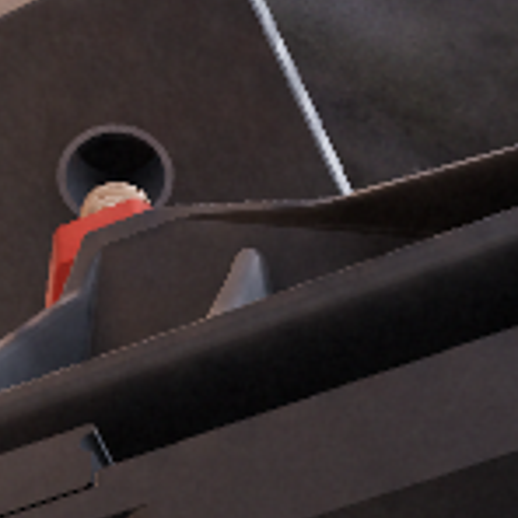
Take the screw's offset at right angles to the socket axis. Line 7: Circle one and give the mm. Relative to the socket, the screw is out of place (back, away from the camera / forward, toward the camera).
Back, away from the camera, 3.2 mm
